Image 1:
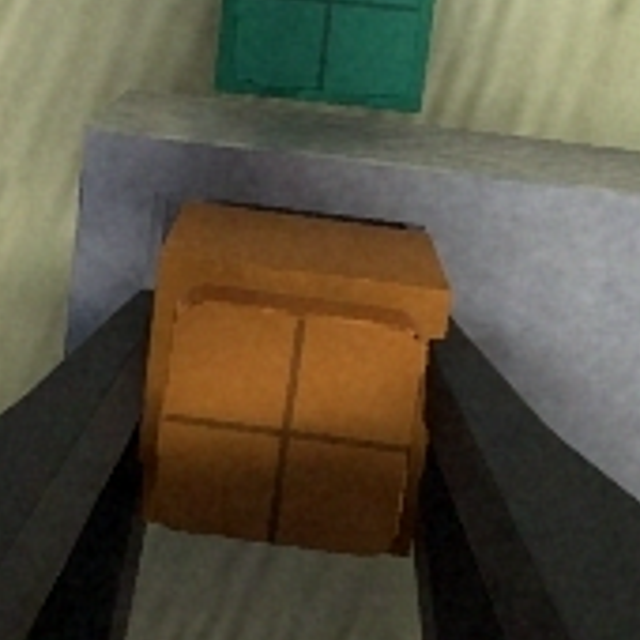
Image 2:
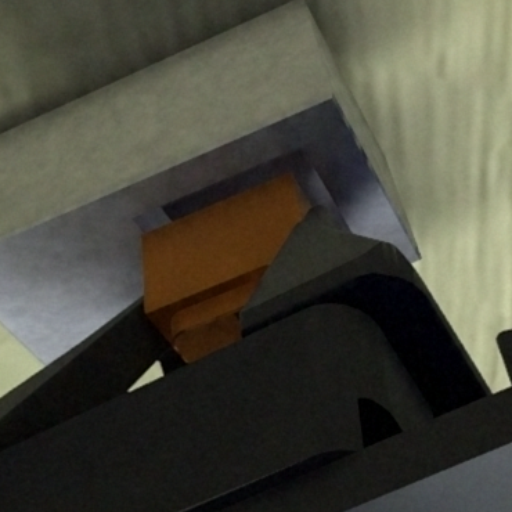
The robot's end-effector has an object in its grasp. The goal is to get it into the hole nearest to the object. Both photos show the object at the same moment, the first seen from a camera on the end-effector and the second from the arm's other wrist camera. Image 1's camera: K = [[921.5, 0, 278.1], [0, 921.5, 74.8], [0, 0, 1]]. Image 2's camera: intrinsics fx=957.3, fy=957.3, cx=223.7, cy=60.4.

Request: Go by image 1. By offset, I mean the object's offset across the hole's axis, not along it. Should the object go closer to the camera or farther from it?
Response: Farther
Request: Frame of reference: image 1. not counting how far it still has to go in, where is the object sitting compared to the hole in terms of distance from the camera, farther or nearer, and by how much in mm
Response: nearer, 2 mm
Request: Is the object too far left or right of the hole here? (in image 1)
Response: right
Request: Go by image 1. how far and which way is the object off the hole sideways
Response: 2 mm right
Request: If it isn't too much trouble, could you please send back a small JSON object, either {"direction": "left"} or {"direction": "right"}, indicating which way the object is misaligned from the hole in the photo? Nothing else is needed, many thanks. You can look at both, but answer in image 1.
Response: {"direction": "right"}
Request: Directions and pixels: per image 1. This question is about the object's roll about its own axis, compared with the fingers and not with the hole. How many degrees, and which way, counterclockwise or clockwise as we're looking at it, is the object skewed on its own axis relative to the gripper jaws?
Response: 5 degrees clockwise
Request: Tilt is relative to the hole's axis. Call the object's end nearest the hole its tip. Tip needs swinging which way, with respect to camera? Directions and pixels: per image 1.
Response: Away from the camera.
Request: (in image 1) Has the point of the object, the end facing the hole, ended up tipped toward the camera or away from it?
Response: Toward the camera
